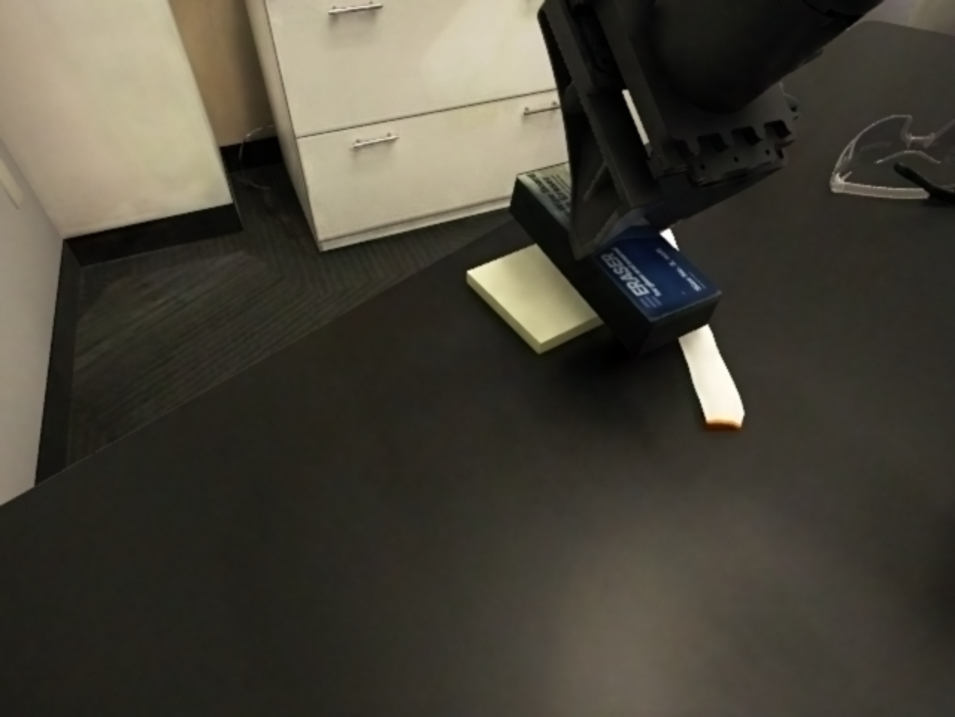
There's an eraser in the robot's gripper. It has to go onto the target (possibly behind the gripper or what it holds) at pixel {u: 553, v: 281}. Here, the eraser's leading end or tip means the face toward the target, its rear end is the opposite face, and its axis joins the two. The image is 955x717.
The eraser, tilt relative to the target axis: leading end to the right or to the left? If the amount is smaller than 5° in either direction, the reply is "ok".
Left
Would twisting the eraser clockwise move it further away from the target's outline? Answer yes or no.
Yes
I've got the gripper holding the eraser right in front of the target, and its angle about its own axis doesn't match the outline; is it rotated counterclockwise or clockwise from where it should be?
It's rotated 1.7° clockwise from where it should be.
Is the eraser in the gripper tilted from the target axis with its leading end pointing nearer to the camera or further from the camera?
Further
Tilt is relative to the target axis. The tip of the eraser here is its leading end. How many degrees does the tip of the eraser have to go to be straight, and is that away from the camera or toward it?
5.0°, toward the camera
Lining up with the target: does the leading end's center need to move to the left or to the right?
Left
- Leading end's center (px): (601, 265)
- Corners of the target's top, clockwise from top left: (465, 271), (565, 231), (647, 293), (539, 344)
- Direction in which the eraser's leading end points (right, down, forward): [-0.11, 0.61, 0.78]
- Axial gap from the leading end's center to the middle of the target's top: 13.8 mm
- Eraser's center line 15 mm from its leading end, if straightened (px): (604, 244)
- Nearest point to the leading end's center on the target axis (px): (555, 263)
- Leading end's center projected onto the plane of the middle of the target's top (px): (599, 284)
